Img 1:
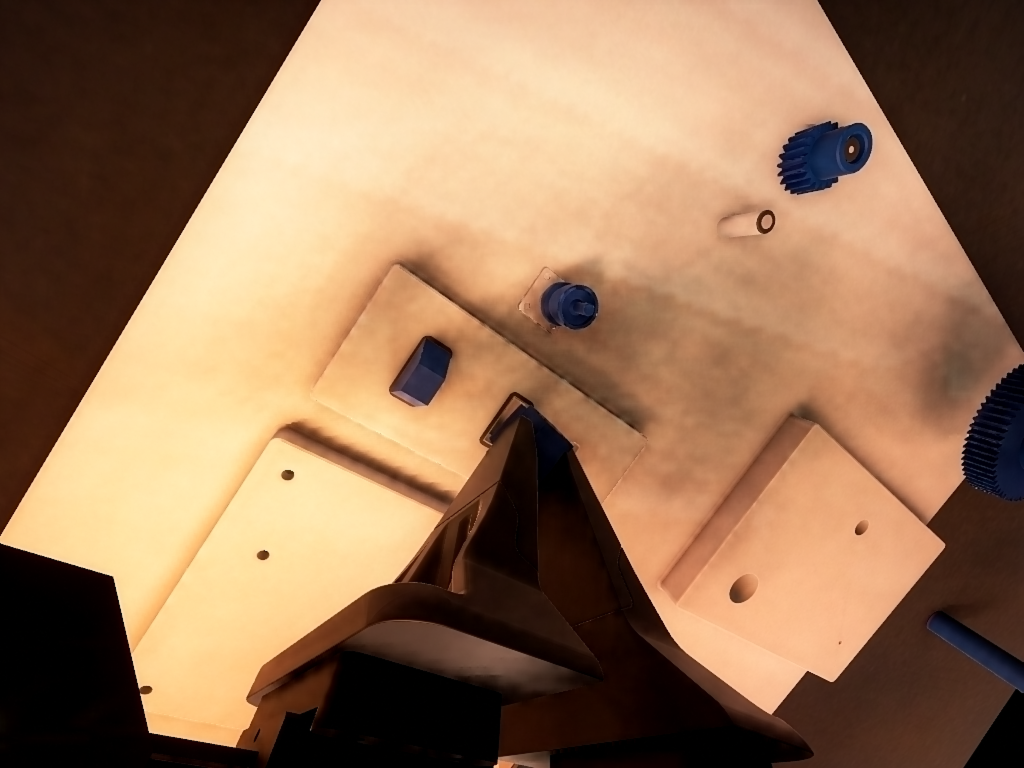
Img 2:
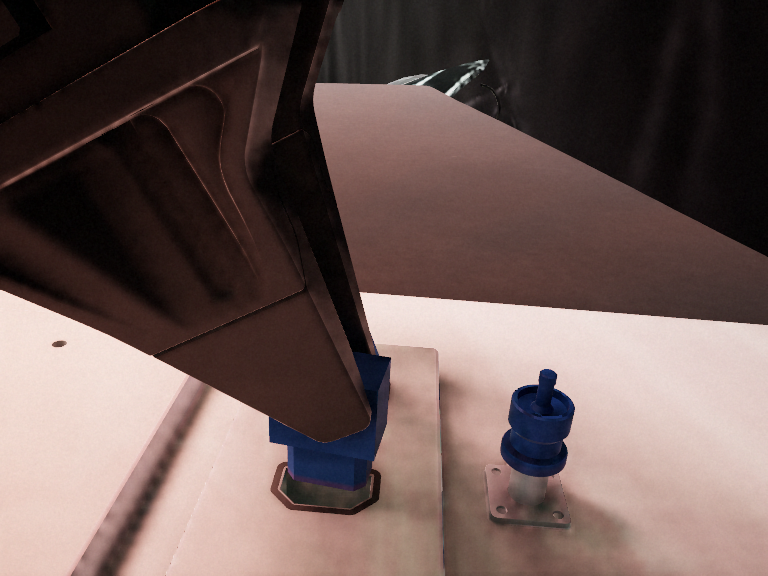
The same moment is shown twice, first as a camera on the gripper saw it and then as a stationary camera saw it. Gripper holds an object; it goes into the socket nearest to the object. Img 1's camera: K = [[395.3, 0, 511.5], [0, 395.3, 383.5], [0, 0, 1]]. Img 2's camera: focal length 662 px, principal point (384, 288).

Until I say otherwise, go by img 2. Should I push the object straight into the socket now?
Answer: Yes. It's lined up and straight, so guide it straight in.

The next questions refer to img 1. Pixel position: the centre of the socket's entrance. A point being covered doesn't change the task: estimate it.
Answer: (510, 425)

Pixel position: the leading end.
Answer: (513, 427)

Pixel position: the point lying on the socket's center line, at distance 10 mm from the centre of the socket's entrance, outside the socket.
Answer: (518, 436)

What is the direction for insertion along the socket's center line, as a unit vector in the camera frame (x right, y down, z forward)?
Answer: [-0.26, -0.26, 0.93]

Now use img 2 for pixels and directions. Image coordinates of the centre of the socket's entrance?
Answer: (325, 487)

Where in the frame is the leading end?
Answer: (328, 472)

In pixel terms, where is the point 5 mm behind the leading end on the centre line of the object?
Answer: (329, 453)

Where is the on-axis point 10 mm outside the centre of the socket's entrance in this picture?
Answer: (326, 449)

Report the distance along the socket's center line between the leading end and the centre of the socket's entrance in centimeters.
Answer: 0.4 cm

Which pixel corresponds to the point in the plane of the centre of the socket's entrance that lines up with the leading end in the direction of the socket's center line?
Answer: (328, 486)

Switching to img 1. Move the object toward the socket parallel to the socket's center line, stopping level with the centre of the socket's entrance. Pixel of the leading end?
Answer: (510, 423)
